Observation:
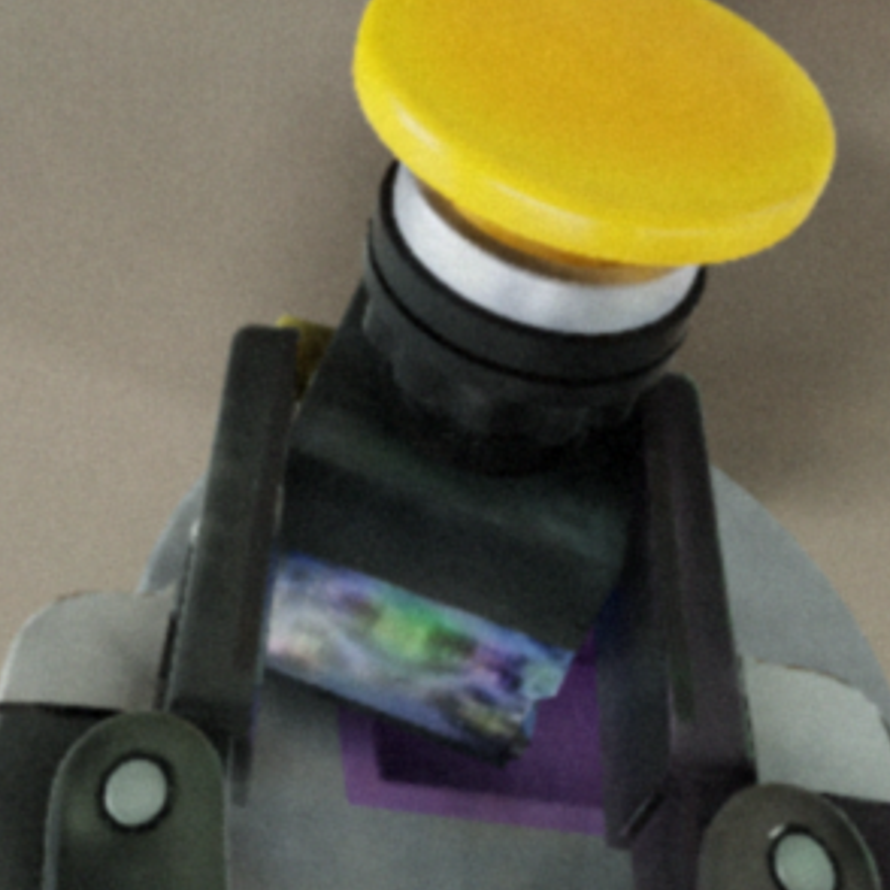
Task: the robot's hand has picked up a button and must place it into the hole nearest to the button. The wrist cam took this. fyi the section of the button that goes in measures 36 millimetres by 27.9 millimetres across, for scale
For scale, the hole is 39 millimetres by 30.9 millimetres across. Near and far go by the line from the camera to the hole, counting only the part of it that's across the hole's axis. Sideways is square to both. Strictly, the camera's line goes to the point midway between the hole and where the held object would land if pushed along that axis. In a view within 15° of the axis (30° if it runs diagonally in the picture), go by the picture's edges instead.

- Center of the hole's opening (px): [529, 666]
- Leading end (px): [406, 613]
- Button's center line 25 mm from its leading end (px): [453, 479]
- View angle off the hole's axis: 35°
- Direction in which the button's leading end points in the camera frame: [-0.18, 0.77, 0.61]
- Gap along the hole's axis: 1 mm
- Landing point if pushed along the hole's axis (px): [404, 619]
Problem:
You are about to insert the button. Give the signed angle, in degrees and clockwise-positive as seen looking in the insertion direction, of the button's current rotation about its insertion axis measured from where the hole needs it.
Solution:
+15°
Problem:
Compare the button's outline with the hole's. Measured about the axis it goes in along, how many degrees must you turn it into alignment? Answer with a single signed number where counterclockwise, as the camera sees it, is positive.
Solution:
+15 degrees
